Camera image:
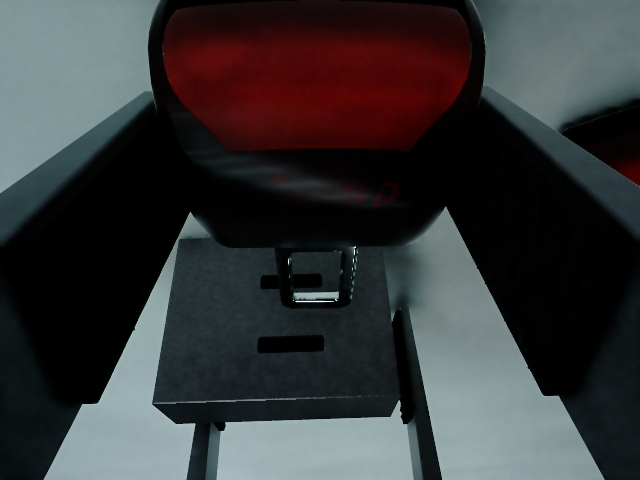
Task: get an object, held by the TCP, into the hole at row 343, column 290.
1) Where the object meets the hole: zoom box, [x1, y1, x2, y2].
[160, 140, 430, 410]
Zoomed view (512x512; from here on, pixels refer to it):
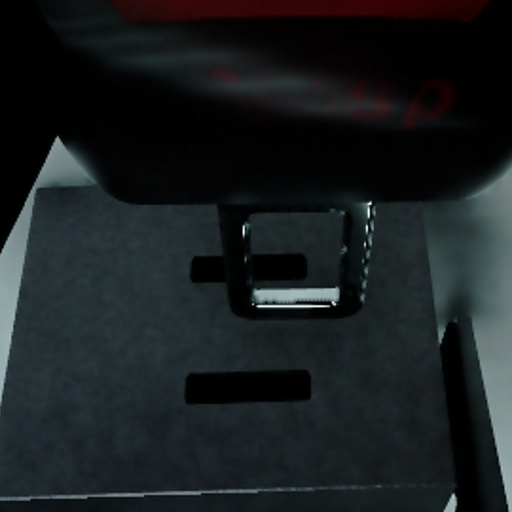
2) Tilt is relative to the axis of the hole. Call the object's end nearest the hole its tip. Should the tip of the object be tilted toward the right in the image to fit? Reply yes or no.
yes
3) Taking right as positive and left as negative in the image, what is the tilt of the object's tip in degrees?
-2°
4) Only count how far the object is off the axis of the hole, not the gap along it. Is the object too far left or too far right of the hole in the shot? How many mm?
Right, 9 mm
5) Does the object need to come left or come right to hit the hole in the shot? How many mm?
Left, 9 mm
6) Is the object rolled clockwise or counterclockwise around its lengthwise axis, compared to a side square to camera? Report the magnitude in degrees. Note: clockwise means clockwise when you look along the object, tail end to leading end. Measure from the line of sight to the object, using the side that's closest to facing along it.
1° counterclockwise
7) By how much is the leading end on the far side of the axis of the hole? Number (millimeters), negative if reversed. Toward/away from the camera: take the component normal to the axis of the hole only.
-2
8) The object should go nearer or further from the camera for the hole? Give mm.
Further, 2 mm.
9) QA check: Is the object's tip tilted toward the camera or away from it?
The tip is tilted 4° toward the camera.
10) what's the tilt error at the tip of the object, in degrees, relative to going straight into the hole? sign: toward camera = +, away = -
+4°
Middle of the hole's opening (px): (248, 386)
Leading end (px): (296, 312)
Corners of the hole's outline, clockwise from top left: (185, 373), (310, 369), (311, 400), (184, 404)
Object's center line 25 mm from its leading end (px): (296, 219)
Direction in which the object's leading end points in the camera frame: [-0.01, 0.61, 0.79]
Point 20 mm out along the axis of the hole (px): (240, 343)
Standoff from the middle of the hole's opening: 33 mm
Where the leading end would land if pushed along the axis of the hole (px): (299, 388)
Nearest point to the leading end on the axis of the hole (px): (234, 310)
